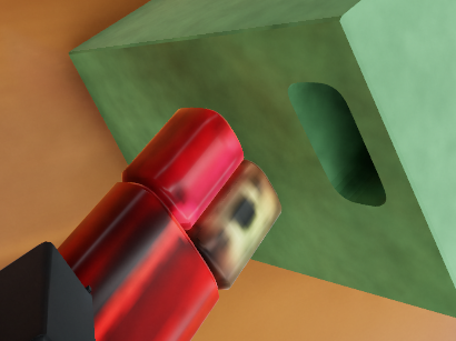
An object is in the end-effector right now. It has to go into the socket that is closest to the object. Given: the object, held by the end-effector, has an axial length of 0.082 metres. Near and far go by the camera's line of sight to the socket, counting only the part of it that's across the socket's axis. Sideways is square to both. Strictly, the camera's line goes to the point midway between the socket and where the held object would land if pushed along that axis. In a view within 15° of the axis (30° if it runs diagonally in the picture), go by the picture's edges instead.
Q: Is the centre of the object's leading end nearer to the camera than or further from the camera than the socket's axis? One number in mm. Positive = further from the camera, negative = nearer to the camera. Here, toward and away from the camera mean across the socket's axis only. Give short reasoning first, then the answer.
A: Leading end at (235,155), socket at (336,144)
Gap along the axis ≈ 11.6 mm
Pushed straight in, it lands at (283,113)
Its miss has a component of 16.7 px further from the camera
Scale that way ≈ 3.82 px/mm
Offset = 16.7 / 3.82 = 4.4 mm
So: 4.4

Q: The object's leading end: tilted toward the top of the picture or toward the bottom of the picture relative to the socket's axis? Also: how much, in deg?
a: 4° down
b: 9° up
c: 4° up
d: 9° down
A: b

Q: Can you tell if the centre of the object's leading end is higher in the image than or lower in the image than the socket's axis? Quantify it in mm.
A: 9.0 mm higher
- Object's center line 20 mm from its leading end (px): (154,260)
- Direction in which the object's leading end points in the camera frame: [0.57, -0.57, 0.59]
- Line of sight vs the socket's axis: 53°
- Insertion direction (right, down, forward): [0.69, -0.47, 0.55]
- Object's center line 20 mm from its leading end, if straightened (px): (137,243)
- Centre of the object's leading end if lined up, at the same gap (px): (290,192)
